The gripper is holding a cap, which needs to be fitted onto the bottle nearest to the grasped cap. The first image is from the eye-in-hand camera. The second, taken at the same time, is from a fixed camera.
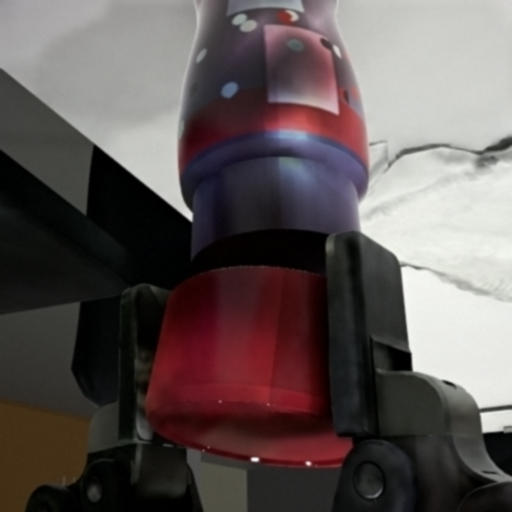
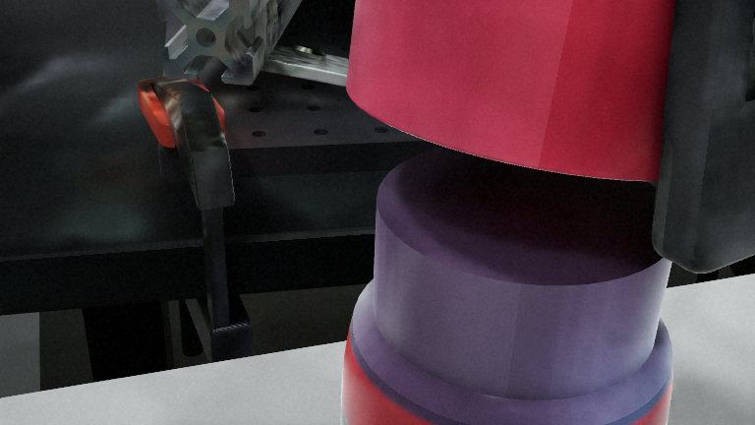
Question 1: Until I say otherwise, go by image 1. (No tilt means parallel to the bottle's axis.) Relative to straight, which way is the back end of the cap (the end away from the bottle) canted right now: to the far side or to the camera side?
Camera side
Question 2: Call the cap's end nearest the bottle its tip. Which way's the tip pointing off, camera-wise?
Away from the camera.
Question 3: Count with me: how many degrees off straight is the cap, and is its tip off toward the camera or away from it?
4.8 degrees, away from the camera.
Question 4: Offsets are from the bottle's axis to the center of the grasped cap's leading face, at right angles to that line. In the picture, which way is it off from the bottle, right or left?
left
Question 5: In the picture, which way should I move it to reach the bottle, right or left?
right
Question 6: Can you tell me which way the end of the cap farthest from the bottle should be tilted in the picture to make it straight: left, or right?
Right
